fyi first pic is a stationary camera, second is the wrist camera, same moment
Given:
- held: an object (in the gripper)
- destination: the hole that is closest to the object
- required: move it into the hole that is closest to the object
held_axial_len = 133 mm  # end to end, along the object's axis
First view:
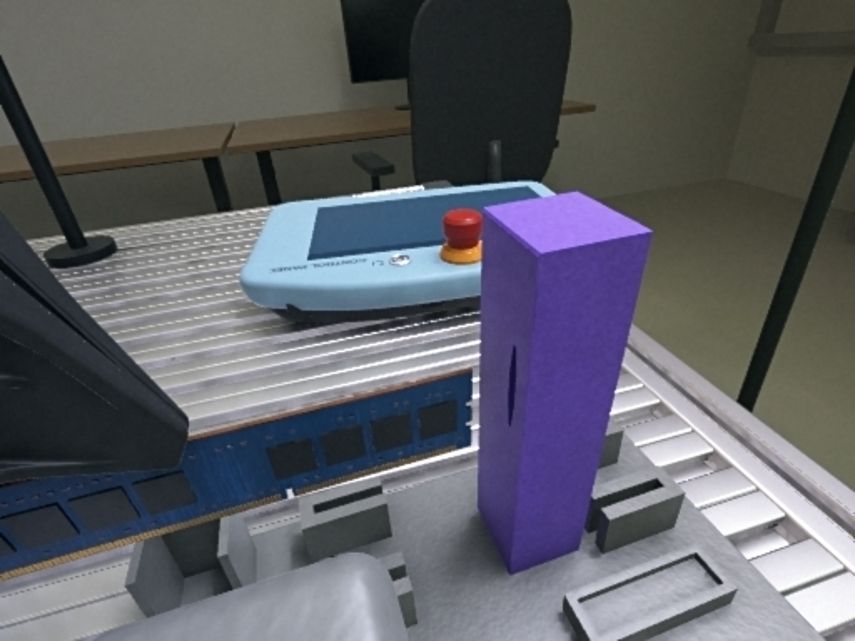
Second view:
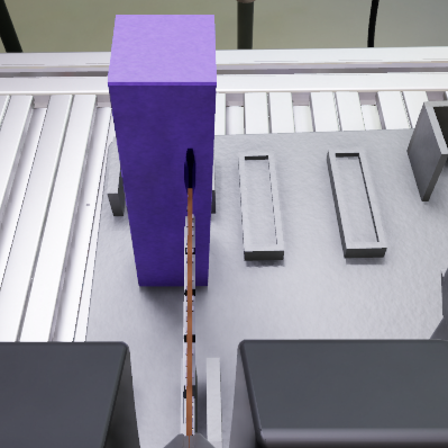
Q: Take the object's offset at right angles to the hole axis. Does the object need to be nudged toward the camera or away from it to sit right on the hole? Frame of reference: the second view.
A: Toward it
